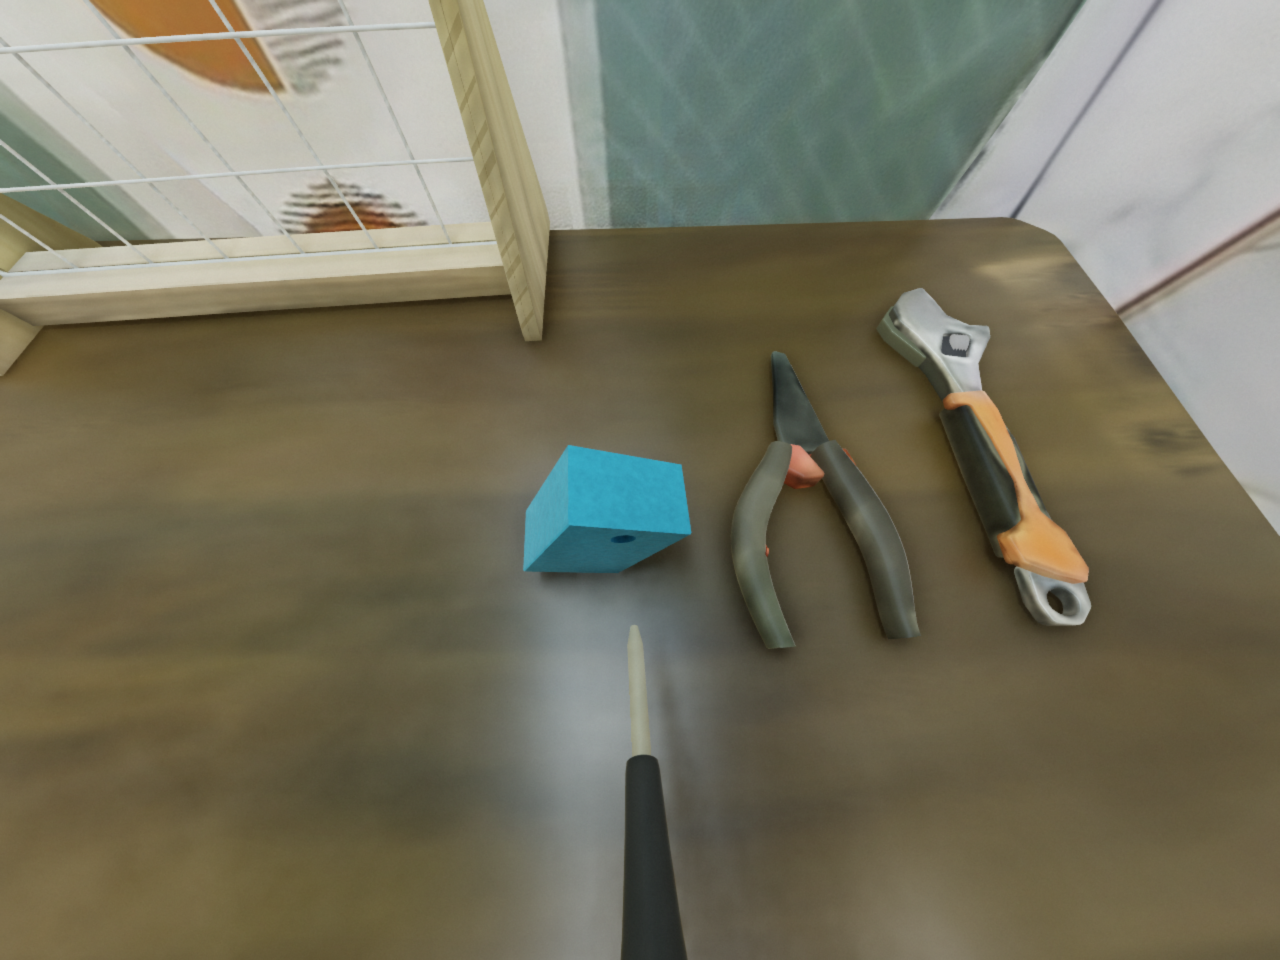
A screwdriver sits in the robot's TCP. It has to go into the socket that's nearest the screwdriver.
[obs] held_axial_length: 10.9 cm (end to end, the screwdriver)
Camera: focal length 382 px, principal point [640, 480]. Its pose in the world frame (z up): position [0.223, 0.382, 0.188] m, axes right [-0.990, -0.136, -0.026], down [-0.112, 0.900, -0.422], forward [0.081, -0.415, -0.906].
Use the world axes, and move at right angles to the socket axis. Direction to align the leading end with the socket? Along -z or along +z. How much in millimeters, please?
-z, 3.8 mm
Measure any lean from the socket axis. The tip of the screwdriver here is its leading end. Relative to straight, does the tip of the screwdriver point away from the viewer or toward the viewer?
away
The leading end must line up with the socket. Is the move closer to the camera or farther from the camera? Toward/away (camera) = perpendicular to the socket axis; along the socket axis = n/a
Farther
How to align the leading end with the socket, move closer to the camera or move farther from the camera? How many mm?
Farther, 3.8 mm
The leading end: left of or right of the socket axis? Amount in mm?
Right, 1.6 mm
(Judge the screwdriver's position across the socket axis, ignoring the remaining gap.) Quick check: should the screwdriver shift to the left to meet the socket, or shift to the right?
It should shift to the left.
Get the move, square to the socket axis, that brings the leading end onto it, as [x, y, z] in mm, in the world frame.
[1.7, 0.4, -3.8]
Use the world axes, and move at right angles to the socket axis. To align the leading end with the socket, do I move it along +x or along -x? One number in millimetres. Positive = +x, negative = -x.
1.7
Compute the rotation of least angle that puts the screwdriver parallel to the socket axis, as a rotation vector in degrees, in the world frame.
[-25, -6, 0]
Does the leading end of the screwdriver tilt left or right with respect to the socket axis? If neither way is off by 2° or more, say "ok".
ok
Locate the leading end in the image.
[634, 626]
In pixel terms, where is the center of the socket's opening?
[623, 539]
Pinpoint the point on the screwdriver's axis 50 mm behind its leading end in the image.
[647, 847]
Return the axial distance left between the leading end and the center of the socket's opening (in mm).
29.4 mm
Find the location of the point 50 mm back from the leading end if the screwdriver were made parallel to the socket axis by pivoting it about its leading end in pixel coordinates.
[649, 834]
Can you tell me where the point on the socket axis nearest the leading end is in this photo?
[629, 628]
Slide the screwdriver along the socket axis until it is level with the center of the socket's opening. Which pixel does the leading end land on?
[627, 535]
